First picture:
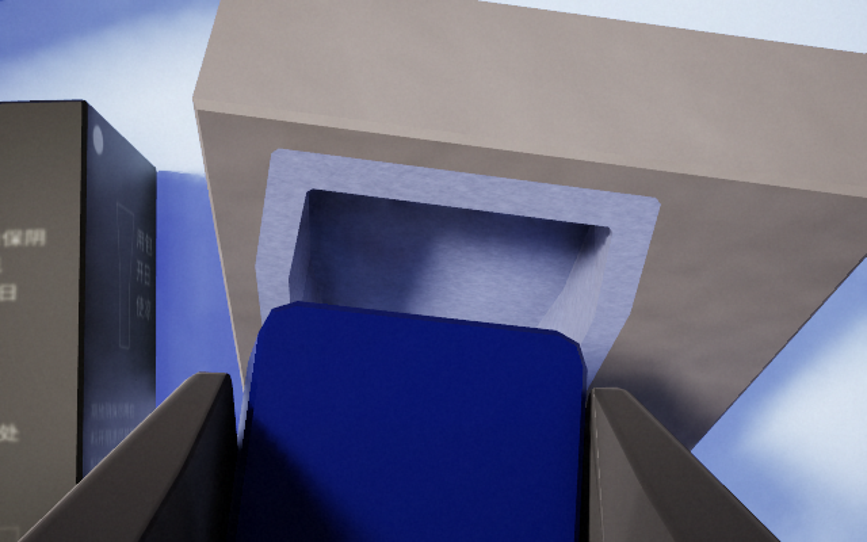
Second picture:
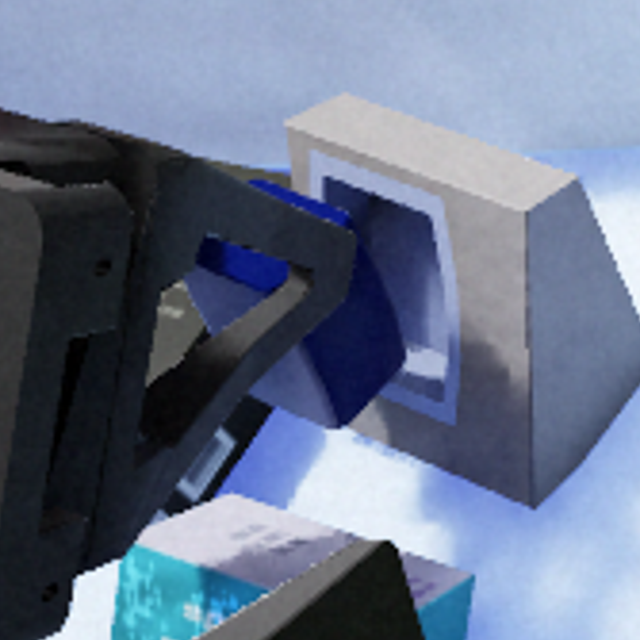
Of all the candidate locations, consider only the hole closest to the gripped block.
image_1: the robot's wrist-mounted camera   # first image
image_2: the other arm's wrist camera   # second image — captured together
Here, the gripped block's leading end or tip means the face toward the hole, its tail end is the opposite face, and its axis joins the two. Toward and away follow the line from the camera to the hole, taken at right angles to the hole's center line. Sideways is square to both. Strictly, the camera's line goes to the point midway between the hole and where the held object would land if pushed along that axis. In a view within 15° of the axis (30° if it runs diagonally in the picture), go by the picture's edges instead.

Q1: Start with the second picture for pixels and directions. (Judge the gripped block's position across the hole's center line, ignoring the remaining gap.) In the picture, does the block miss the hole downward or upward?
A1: It misses upward in the picture.
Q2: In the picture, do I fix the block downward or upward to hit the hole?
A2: Fix it downward in the picture.
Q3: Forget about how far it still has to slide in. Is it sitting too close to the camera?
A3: Yes
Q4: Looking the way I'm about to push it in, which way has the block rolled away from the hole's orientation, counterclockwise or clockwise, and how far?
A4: Clockwise, 2°.
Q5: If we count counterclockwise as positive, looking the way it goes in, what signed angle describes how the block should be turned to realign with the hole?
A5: 2°
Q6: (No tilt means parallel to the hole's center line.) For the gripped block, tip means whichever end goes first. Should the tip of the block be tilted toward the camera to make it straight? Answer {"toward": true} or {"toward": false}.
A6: {"toward": false}
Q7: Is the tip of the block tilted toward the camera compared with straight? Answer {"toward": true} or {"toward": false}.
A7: {"toward": true}
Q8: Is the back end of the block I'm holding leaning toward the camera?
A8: No.
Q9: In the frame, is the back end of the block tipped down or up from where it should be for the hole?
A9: down
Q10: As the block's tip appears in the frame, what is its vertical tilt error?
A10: Tip tilted up
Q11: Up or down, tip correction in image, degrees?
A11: Down 13°
